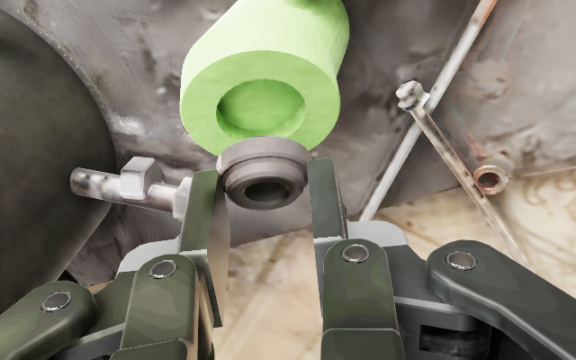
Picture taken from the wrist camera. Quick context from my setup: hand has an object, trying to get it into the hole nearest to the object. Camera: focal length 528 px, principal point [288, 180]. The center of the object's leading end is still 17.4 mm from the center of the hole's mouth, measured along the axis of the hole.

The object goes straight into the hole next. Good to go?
No. Tilt the object's tail end 7.9° to the near side, pivoting on its leading end. Then push it straight in.
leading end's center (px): [263, 161]
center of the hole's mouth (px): [261, 113]
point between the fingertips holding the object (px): [267, 197]
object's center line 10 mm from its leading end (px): [265, 194]
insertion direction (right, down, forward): [-0.08, -0.79, 0.61]
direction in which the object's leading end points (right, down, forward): [-0.07, -0.86, 0.50]
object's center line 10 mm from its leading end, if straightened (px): [265, 191]
